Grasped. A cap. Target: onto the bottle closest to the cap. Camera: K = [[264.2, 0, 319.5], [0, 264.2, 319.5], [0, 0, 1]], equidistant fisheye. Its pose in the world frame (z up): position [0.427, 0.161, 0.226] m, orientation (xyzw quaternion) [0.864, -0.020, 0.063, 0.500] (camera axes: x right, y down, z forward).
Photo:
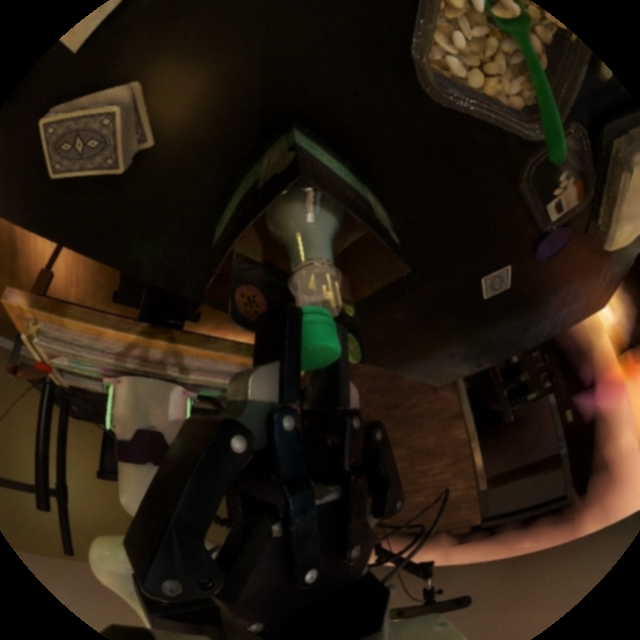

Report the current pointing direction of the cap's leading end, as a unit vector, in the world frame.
[-0.07, -0.06, -1.00]
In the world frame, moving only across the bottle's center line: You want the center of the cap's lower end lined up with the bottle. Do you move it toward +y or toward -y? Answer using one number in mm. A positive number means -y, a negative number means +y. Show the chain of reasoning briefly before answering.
Move to the right ≈ 7.5 mm, along [1.00, 0.07, 0.00]
Move away from the viewer ≈ 0.2 mm, along [0.07, -1.00, 0.00]
y: 7.5 × 0.07 + 0.2 × -1.0 = 0.3 mm
Answer: -0.3
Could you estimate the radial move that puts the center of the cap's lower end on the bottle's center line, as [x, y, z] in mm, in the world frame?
[7.5, 0.3, 0.0]
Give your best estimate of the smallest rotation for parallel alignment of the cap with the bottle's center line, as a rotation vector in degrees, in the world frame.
[3, -4, 0]
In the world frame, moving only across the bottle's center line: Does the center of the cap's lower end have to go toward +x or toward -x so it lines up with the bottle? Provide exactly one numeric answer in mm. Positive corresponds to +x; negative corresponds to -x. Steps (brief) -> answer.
Move to the right ≈ 7.5 mm, along [1.00, 0.07, 0.00]
Move away from the viewer ≈ 0.2 mm, along [0.07, -1.00, 0.00]
x: 7.5 × 1.0 + 0.2 × 0.07 = 7.5 mm
Answer: 7.5
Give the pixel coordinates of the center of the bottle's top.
(319, 310)
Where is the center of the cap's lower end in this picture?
(304, 322)
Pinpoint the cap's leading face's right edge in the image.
(332, 317)
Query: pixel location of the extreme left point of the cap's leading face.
(276, 328)
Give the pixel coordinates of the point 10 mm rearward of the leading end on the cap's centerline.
(308, 342)
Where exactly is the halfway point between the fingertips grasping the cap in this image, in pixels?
(303, 320)
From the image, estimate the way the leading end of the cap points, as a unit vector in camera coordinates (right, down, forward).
[-0.19, -0.82, 0.53]
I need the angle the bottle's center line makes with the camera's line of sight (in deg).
58°
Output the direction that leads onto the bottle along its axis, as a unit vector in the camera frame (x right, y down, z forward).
[-0.13, -0.86, 0.49]
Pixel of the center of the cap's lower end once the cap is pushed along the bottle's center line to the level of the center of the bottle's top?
(303, 312)
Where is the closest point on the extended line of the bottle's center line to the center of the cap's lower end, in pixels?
(321, 320)
